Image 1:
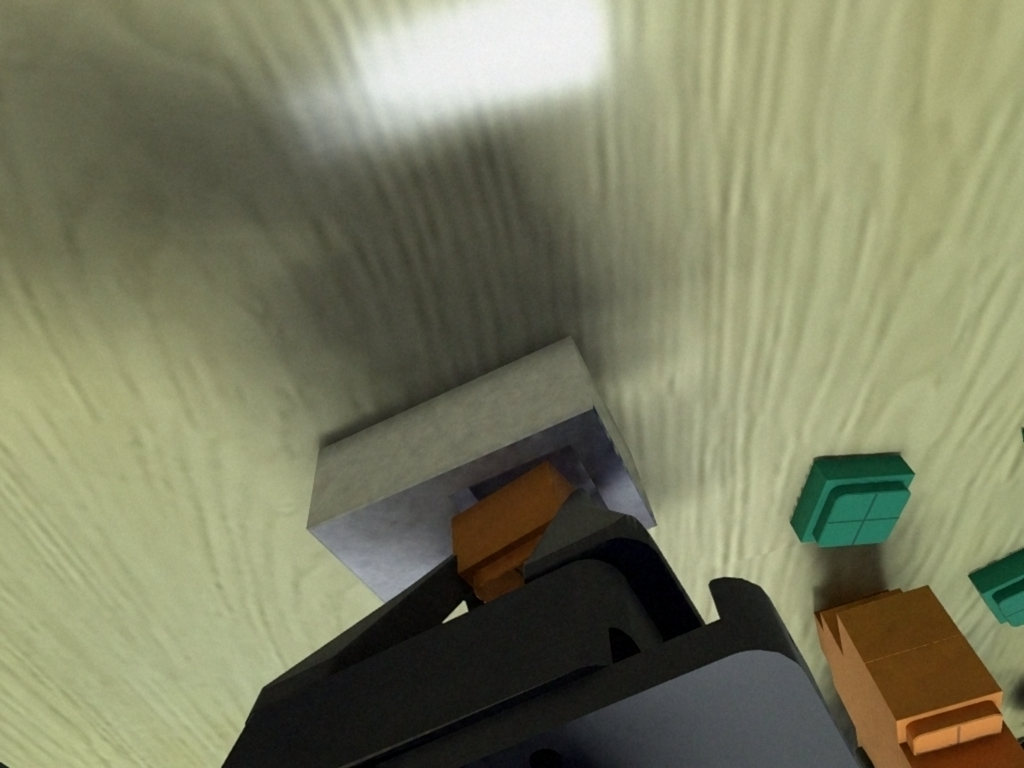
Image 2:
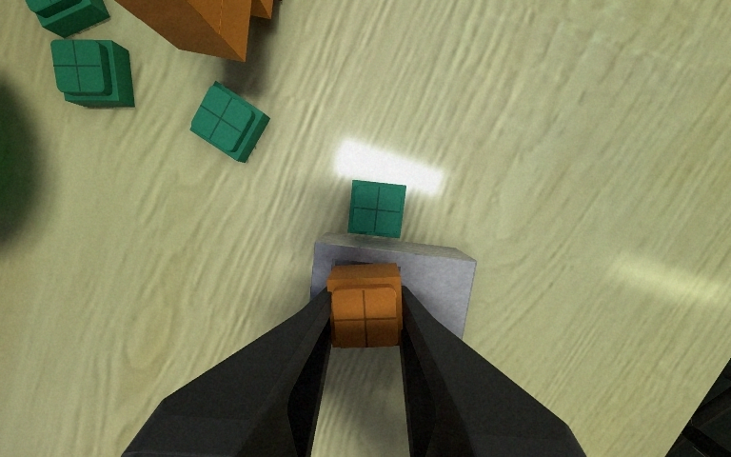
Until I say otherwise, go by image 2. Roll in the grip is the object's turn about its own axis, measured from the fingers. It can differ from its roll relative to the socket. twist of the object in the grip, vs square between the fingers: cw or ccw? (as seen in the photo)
ccw
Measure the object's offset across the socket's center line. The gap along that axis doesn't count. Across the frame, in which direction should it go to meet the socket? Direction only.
left
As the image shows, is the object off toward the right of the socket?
Yes
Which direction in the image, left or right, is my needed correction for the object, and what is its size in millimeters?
Left, 2 mm
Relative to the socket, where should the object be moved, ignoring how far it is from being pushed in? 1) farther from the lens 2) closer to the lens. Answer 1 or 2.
1
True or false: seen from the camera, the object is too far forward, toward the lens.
True
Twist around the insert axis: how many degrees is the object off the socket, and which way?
10°, counterclockwise
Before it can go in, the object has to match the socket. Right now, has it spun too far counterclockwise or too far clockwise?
counterclockwise
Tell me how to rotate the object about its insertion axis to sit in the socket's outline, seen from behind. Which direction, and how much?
Clockwise, 10 degrees
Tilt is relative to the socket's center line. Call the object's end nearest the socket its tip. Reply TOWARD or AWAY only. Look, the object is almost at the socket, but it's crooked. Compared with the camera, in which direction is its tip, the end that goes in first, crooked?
TOWARD
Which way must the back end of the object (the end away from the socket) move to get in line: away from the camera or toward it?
Toward it
